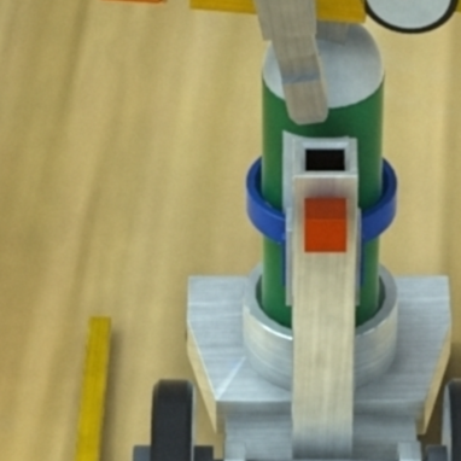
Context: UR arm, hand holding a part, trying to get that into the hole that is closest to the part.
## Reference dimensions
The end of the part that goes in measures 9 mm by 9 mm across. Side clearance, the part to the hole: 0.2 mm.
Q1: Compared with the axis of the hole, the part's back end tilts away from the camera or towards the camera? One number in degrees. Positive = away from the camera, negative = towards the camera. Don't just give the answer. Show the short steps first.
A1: Bottom at [311, 114]
30 mm back along its center line: [289, 20]
If it were straight, that would be at [312, 6]
The difference has a component of 11.6 px towards the camera
At about 2.53 px/mm, that's 11.6 / 2.53 = 4.6 mm
Its back end leans asin(4.6 / 30) = 9° that way, so its bottom points away from the camera
Answer: -9
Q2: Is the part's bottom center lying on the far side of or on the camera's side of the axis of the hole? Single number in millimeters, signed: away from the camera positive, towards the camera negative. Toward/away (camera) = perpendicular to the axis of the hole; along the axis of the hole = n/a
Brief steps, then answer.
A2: Bottom at [311, 114], hole at [325, 156]
Gap along the axis ≈ 11.3 mm
Pushed straight in, it lands at [310, 153]
Its miss has a component of 3.3 px away from the camera
Scale that way ≈ 2.58 px/mm
Offset = 3.3 / 2.58 = 1.3 mm
Answer: +1.3
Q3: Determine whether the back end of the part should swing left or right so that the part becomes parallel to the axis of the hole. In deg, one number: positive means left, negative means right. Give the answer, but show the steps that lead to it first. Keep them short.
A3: Bottom at [311, 114]
30 mm back along its center line: [289, 20]
If it were straight, that would be at [312, 6]
The difference has a component of 22.0 px left
At about 4.45 px/mm, that's 22.0 / 4.45 = 4.9 mm
Its back end leans asin(4.9 / 30) = 9° that way, so its bottom points right
Answer: -9
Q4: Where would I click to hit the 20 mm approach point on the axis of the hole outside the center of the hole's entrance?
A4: [326, 87]
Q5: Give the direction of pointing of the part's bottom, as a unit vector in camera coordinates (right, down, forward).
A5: [0.17, 0.64, 0.75]
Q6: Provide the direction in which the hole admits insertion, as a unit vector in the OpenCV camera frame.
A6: [0.00, 0.76, 0.65]
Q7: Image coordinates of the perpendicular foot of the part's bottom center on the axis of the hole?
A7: [325, 117]
